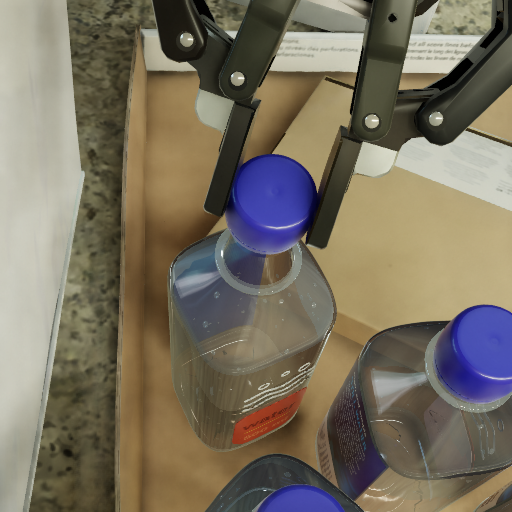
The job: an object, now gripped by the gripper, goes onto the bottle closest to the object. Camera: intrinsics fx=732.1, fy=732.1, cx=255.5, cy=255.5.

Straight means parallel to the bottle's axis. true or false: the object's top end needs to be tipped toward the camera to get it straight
false

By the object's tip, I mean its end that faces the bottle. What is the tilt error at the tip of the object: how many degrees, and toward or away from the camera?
9.8° away from the camera

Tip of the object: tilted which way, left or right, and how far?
3.7° to the left

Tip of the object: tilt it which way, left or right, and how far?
3.7° to the right

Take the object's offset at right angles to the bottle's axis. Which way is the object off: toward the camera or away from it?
Away from the camera, 2.7 mm.
